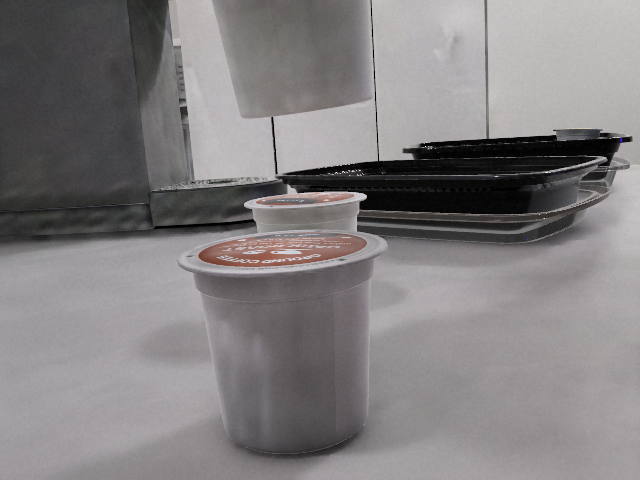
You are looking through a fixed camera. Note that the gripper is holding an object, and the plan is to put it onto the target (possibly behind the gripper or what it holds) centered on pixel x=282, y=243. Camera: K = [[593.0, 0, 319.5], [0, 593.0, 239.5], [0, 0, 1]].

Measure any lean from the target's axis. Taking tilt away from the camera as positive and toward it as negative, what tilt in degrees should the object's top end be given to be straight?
+4°

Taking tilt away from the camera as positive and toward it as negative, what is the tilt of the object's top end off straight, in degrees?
-4°

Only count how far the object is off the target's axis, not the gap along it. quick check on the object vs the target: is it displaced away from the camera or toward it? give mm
away from the camera, 25.0 mm

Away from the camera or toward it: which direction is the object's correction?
Toward the camera.

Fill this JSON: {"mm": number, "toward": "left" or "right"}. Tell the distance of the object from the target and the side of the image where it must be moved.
{"mm": 8.9, "toward": "left"}

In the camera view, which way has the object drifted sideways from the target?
To the right

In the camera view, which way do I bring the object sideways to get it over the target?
To the left

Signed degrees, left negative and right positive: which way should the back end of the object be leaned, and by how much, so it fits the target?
+5°

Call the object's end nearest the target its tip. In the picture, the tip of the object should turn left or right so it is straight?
left

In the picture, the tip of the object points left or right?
right
